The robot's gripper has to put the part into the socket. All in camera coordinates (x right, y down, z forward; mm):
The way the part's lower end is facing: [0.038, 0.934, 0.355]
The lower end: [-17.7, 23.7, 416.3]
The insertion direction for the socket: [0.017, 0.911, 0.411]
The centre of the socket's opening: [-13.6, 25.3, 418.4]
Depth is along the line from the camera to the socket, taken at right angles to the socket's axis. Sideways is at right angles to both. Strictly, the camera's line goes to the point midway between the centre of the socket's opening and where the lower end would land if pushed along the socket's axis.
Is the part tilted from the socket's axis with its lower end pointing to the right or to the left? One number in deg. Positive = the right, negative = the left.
1

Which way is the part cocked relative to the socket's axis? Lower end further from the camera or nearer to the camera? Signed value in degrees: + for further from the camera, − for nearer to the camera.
-4

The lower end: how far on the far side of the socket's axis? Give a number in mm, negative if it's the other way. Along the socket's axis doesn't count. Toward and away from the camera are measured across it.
-1.1

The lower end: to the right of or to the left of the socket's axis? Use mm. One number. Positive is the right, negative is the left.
-4.1
